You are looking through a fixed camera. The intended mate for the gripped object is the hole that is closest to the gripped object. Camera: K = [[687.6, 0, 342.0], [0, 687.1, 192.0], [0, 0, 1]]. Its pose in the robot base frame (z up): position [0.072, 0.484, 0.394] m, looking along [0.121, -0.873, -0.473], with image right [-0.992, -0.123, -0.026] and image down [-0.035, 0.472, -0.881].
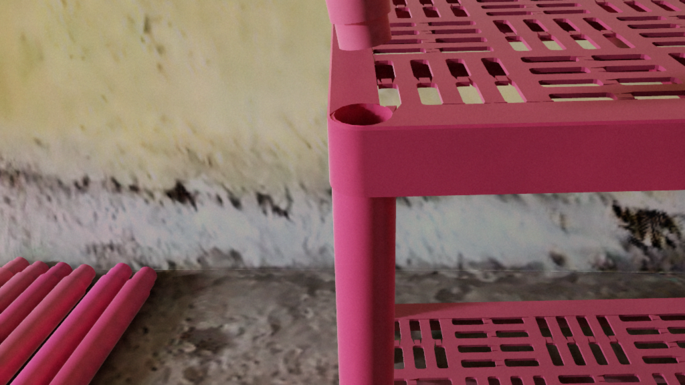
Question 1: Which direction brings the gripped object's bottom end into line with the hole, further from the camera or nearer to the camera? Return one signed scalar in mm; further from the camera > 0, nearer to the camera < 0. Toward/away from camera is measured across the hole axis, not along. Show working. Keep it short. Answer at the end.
Bottom at (365, 42), hole at (363, 114)
Gap along the axis ≈ 28.5 mm
Pushed straight in, it lands at (366, 121)
Its miss has a component of 6.7 px nearer to the camera
Scale that way ≈ 1.05 px/mm
Offset = 6.7 / 1.05 = 6.4 mm
Answer: 6.4

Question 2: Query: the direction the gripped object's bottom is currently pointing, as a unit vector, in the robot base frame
[-0.17, 0.02, -0.99]

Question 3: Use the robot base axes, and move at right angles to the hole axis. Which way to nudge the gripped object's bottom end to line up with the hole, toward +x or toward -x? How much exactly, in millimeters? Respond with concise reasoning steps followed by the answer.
Move to the right ≈ -1.1 mm, along [-1.00, -0.10, 0.00]
Move further from the camera ≈ 6.4 mm, along [0.10, -1.00, 0.00]
x: -1.1 × -1.0 + 6.4 × 0.1 = 1.7 mm
Answer: +x, 1.7 mm

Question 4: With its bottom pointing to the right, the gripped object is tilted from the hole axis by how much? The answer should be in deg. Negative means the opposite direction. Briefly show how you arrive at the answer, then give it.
Bottom at (365, 42)
10 mm back along its center line: (359, 12)
If it were straight, that would be at (364, 12)
The difference has a component of 5.0 px to the left
At about 3.04 px/mm, that's 5.0 / 3.04 = 1.6 mm
Its rear end leans asin(1.6 / 10) = 9° that way, so its bottom points to the right
Answer: 9

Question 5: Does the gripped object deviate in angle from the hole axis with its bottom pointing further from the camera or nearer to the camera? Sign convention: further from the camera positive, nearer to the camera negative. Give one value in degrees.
-2

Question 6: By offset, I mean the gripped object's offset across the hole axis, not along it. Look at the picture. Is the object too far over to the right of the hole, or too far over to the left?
right

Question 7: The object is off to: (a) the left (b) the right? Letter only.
b

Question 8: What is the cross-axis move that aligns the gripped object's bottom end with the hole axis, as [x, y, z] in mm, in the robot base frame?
[1.7, -6.2, 0.0]

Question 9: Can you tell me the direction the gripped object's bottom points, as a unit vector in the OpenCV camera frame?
[0.19, 0.89, 0.42]

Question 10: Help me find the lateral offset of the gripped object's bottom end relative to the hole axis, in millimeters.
6.5 mm
